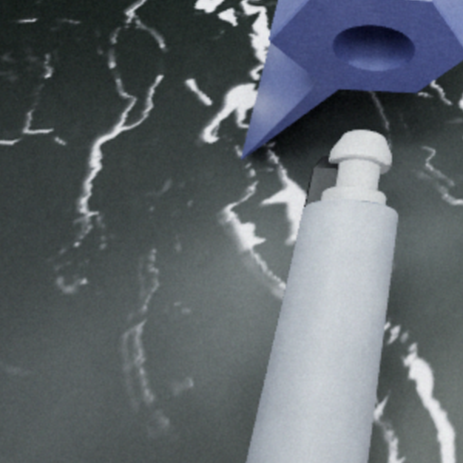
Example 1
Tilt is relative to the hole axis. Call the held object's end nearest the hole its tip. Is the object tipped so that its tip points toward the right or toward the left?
Its tip points toward the right.
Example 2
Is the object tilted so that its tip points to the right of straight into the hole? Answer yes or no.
yes
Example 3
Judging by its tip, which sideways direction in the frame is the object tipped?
Right
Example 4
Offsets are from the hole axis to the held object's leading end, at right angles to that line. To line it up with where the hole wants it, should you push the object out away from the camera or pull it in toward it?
Pull in
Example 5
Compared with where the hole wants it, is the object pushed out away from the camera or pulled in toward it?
Pushed out
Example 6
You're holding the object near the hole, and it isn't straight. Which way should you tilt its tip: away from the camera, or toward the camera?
away
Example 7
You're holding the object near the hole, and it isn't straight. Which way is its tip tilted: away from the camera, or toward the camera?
toward
